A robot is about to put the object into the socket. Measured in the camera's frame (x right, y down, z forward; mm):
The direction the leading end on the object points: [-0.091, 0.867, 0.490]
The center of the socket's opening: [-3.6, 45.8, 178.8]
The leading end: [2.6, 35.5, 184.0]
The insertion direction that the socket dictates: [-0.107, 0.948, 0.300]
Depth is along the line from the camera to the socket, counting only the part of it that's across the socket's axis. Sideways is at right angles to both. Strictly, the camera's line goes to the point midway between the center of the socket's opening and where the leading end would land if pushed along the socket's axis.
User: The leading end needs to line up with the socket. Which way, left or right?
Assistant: Left
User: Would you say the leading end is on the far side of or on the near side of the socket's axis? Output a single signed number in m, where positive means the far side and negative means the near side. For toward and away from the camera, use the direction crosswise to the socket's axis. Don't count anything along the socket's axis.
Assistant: 0.008
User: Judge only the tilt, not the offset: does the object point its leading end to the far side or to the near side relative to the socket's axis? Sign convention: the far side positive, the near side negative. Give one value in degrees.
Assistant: 12
